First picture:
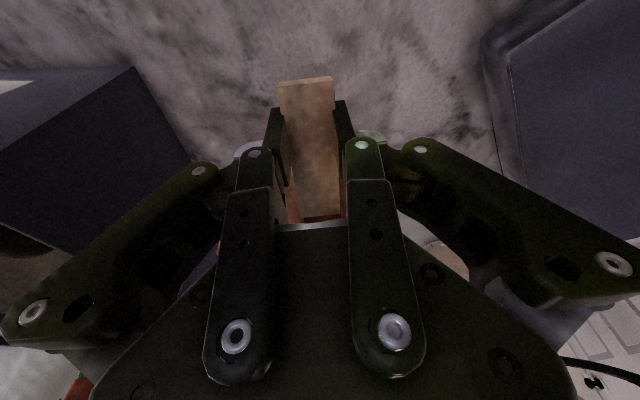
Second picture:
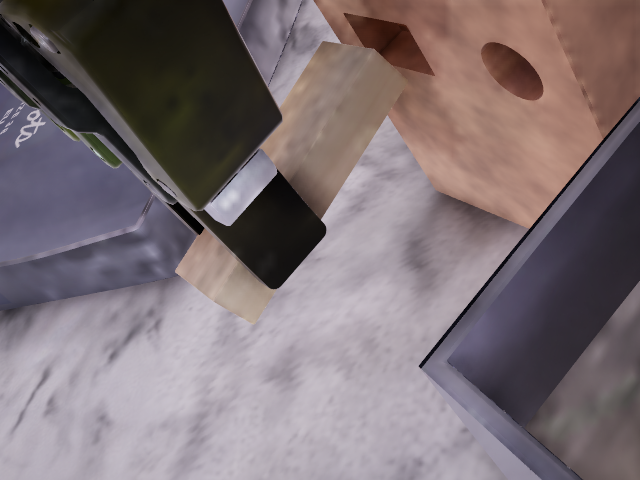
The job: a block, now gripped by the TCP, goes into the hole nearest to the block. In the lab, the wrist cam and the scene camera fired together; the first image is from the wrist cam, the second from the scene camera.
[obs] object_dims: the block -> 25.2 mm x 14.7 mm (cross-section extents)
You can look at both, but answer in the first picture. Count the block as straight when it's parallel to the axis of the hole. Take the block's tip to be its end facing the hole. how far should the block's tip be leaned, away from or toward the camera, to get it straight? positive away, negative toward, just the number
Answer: +12.7°
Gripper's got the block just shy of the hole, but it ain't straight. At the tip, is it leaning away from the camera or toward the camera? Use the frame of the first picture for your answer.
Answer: Toward
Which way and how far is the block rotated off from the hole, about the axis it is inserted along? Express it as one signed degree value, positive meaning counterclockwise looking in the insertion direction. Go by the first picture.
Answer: +3.7°
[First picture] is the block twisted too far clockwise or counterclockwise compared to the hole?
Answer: counterclockwise
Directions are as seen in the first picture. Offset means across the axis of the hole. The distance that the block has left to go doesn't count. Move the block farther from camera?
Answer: Yes
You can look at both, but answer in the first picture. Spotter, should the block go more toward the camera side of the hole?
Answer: No
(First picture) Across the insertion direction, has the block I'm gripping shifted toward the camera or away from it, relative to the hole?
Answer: It has shifted toward the camera.
